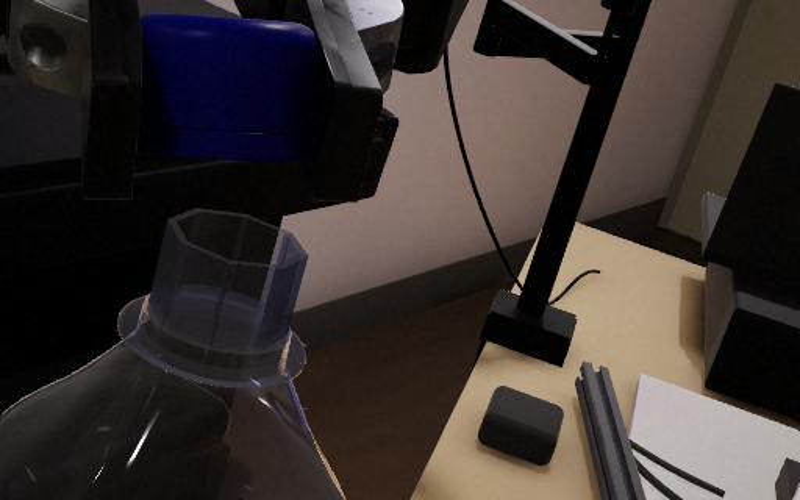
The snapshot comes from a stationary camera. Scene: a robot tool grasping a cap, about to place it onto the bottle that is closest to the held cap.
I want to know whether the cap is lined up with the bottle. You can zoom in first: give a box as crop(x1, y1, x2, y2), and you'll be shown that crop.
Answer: crop(30, 0, 420, 390)
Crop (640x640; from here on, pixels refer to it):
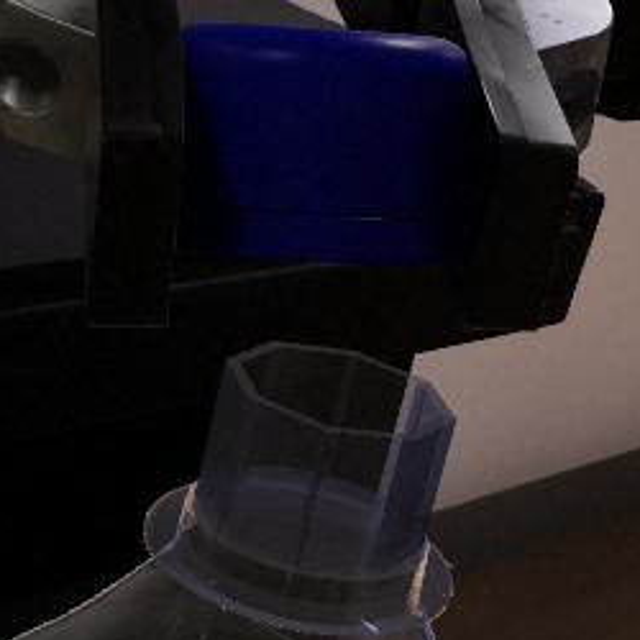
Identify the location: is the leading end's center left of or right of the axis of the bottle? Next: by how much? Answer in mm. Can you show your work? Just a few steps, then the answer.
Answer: Leading end at (311, 248), bottle at (341, 388)
Gap along the axis ≈ 16.0 mm
Pushed straight on, it lands at (274, 399)
Its miss has a component of 62.8 px left
Scale that way ≈ 10.11 px/mm
Offset = 62.8 / 10.11 = 6.2 mm
Answer: Left, 6.2 mm
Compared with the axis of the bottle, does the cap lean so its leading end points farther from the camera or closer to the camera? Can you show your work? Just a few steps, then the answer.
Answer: If it were straight, the cap would be seen about 72° from end-on
It's seen about 85° from end-on
Its rear end leans 85 - 72 = 13° farther from the camera, so its leading end points closer to the camera
Answer: Closer
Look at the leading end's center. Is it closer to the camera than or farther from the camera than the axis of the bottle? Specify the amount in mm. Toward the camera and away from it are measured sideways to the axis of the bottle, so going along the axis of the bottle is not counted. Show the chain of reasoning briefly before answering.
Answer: Leading end at (311, 248), bottle at (341, 388)
Gap along the axis ≈ 16.0 mm
Pushed straight on, it lands at (274, 399)
Its miss has a component of 26.6 px closer to the camera
Scale that way ≈ 3.64 px/mm
Offset = 26.6 / 3.64 = 7.3 mm
Answer: Closer, 7.3 mm
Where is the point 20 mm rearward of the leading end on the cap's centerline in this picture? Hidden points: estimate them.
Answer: (322, 36)
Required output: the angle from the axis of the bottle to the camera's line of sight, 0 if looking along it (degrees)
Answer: 69°
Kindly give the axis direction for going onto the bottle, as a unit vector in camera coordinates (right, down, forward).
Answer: [-0.27, 0.90, 0.34]
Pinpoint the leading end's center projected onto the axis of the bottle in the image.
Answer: (379, 242)
